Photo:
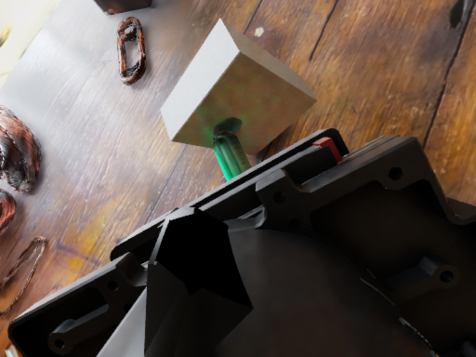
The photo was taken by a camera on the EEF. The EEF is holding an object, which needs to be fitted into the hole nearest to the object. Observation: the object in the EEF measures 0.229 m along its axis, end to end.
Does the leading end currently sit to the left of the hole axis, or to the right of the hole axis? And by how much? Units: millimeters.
Left, 5.8 mm

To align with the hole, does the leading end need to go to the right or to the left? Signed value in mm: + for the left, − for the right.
-5.8

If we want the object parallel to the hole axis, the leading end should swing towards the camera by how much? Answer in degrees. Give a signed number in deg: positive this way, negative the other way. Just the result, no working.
-2

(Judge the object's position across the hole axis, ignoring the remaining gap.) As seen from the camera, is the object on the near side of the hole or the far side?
far

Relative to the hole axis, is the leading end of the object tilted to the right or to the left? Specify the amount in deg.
Left, 1°

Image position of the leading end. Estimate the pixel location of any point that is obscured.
(221, 134)

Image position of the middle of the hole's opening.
(227, 128)

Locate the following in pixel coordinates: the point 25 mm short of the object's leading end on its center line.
(235, 164)

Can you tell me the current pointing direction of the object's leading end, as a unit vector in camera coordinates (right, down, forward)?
[-0.38, -0.85, 0.36]

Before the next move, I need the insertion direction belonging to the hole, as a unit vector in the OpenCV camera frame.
[-0.37, -0.85, 0.39]

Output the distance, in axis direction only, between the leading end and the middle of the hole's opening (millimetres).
1.2 mm

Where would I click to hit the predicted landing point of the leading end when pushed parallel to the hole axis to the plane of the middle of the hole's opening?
(220, 133)
